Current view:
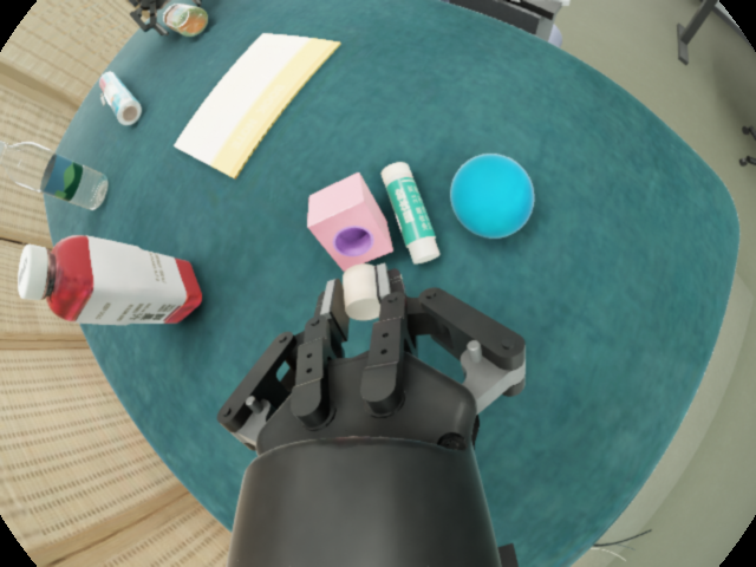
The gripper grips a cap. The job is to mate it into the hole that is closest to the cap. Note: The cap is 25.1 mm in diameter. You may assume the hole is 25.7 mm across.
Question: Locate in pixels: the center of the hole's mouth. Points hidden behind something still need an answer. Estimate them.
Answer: (353,241)
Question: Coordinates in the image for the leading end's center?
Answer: (362,276)
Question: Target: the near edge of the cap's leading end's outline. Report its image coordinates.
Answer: (360,263)
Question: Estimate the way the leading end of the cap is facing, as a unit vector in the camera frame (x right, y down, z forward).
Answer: [-0.13, -0.78, 0.61]
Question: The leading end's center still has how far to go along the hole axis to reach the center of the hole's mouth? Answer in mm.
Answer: 30.4 mm
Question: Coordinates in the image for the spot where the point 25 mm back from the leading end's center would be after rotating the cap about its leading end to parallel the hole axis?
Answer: (365,307)
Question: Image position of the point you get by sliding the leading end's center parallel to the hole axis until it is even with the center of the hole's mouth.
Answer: (358,245)
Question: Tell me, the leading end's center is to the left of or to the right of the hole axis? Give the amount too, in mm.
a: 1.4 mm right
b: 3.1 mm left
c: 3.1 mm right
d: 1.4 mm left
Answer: c
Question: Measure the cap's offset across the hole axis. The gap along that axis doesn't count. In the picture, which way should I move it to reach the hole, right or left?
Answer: left
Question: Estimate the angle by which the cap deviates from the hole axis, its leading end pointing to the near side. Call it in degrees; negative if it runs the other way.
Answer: 2
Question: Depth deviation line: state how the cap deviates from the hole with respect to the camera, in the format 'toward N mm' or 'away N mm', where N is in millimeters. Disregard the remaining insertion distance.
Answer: away 3.6 mm
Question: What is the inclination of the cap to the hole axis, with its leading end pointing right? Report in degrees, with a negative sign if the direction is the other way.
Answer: 0
